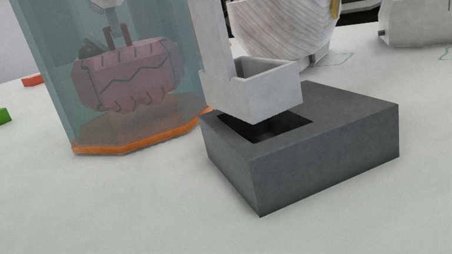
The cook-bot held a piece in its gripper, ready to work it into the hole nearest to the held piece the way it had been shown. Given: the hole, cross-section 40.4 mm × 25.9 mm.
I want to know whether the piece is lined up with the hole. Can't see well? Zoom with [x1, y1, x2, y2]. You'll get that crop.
[130, 0, 340, 210]
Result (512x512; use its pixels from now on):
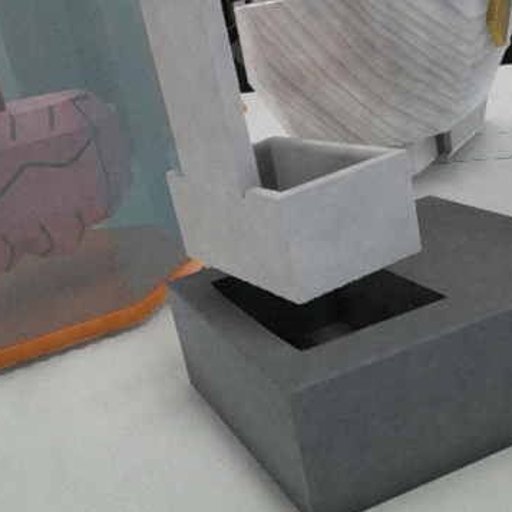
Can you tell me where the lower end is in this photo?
(294, 254)
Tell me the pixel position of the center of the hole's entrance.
(314, 289)
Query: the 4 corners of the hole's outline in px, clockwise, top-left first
(206, 283), (326, 243), (448, 297), (297, 353)
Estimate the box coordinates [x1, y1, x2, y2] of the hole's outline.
[206, 243, 448, 353]
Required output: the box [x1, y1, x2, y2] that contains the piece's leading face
[187, 216, 423, 305]
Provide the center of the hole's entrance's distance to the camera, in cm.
13.7 cm
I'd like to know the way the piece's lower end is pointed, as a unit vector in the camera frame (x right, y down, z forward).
[0.22, 0.90, 0.38]
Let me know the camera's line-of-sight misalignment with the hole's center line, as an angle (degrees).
69
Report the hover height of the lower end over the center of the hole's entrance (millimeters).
7.0
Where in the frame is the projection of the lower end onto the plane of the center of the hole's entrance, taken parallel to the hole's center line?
(301, 292)
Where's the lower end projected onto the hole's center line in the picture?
(307, 251)
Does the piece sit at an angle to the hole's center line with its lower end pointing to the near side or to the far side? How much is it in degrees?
1° to the far side
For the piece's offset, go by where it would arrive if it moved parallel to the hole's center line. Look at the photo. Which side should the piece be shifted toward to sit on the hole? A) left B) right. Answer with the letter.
B
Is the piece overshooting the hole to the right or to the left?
left
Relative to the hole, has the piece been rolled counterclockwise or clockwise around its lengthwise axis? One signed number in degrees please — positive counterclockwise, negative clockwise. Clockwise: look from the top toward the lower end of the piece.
7
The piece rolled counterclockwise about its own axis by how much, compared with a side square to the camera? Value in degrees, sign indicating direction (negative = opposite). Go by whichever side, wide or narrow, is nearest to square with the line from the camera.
29
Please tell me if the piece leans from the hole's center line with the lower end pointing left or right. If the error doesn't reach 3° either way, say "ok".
ok
